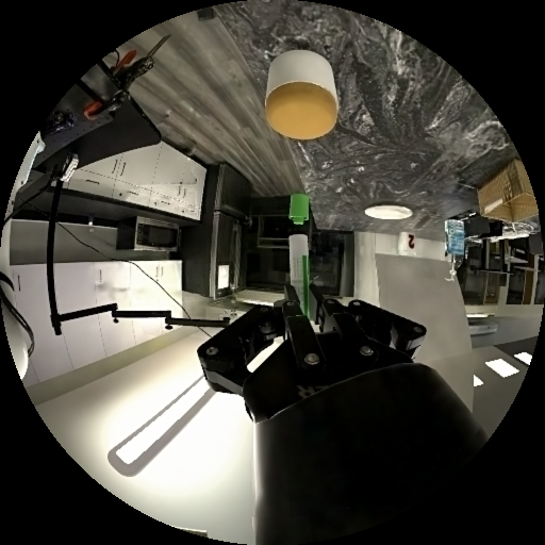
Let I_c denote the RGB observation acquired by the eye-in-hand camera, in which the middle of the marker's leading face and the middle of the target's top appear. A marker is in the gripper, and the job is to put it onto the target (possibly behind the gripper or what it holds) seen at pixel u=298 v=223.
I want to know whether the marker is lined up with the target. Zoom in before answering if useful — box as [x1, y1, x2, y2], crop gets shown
[230, 200, 340, 310]
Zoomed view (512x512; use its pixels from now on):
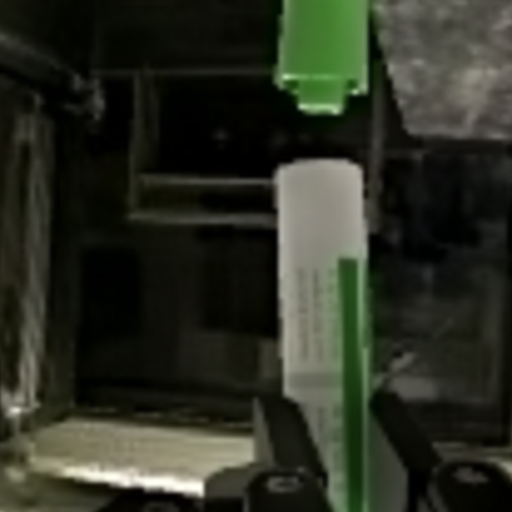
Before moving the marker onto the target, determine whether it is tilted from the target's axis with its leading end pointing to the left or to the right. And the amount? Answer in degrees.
6 deg left
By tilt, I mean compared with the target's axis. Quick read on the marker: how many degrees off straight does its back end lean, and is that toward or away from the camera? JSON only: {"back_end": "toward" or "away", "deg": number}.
{"back_end": "toward", "deg": 7}
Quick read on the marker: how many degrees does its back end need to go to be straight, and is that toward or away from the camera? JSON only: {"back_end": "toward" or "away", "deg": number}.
{"back_end": "away", "deg": 7}
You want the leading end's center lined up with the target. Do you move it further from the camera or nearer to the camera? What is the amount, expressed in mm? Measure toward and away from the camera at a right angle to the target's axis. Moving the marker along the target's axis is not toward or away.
Unclear from this view: somewhere between 12.0 mm nearer and 10.0 mm further. A closer look or another angle would help.
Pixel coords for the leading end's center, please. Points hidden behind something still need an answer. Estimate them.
(318, 169)
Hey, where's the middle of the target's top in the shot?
(320, 109)
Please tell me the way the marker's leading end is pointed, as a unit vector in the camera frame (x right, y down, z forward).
[-0.03, -1.00, 0.06]
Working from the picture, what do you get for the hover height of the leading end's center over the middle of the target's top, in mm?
12.5
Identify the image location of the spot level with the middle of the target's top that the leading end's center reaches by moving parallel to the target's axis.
(321, 107)
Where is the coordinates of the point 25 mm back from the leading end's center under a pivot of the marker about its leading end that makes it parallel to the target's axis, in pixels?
(311, 295)
